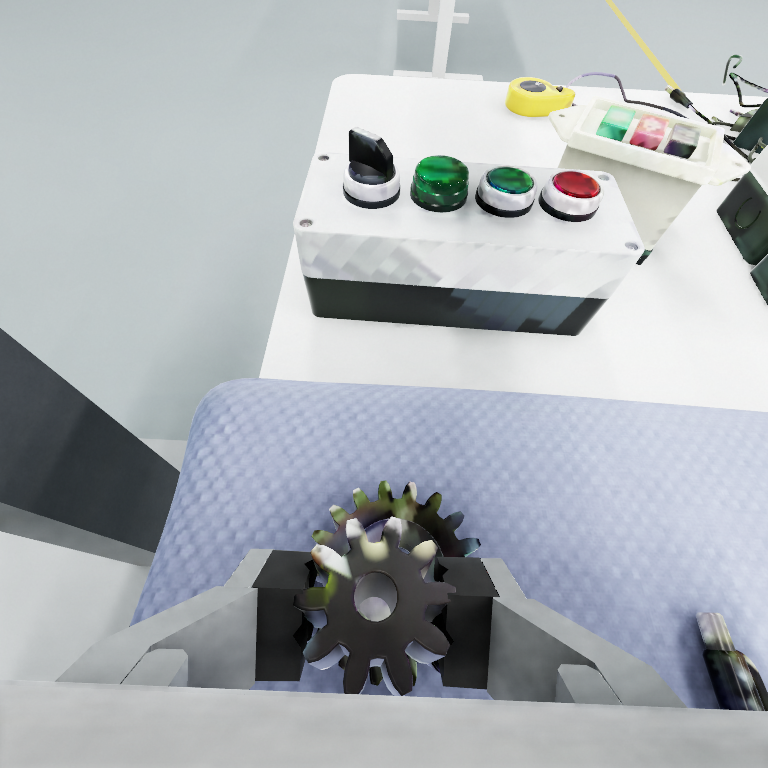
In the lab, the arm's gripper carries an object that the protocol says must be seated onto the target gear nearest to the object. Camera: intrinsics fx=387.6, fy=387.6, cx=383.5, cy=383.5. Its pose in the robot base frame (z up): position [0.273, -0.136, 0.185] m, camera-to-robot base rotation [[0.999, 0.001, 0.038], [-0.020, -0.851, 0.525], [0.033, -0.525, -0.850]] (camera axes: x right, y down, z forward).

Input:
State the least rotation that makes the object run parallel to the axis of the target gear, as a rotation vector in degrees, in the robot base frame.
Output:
[7, 0, 0]
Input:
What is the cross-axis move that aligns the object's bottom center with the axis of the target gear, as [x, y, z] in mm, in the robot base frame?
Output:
[6.1, 10.6, 0.0]
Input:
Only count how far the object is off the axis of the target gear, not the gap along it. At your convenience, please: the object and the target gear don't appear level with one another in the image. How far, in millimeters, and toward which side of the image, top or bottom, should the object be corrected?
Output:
Toward the top, 10.7 mm
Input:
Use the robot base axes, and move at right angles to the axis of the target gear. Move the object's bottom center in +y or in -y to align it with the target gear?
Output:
+y
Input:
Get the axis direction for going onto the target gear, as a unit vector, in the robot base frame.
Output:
[0.00, 0.00, -1.00]
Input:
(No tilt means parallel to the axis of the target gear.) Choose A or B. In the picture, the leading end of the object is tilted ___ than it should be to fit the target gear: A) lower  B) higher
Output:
A
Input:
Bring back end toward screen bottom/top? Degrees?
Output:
Toward screen bottom, 7°
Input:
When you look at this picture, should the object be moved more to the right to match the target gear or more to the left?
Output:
right
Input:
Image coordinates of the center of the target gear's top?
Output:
(396, 570)
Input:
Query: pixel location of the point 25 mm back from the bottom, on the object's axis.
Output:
(375, 595)
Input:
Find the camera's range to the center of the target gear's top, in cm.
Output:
11.5 cm
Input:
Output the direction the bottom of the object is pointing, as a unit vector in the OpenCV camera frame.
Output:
[-0.03, 0.62, 0.78]
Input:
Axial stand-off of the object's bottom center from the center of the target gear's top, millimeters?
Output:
Unclear when looking along the axis: about 2 to 15 mm. A side view would help.
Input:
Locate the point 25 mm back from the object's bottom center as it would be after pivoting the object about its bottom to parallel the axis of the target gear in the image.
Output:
(375, 614)
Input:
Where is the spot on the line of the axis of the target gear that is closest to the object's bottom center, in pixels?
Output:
(398, 566)
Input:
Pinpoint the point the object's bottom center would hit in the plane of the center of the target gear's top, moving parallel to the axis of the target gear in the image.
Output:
(373, 617)
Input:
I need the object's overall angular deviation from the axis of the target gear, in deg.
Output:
7°
